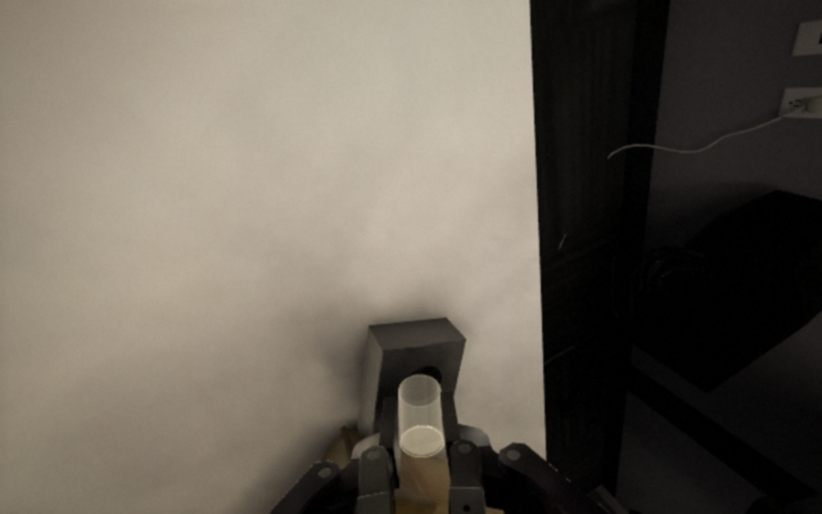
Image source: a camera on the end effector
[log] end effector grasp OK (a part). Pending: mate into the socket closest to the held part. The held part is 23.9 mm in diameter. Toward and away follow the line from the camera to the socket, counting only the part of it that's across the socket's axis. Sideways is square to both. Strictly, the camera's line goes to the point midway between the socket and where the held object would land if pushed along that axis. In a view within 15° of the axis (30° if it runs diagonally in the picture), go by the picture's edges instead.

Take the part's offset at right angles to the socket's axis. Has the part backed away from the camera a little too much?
No

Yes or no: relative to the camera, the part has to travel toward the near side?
No

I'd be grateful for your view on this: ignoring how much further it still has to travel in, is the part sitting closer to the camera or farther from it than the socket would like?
closer

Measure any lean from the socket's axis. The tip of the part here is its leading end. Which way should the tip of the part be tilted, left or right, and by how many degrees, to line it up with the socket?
Left, 20.4 degrees

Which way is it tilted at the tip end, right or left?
right

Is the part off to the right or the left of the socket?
It's off to the left.

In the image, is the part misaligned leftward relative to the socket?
Yes

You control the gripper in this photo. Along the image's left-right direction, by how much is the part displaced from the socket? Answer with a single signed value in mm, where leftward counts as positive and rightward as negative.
+4 mm
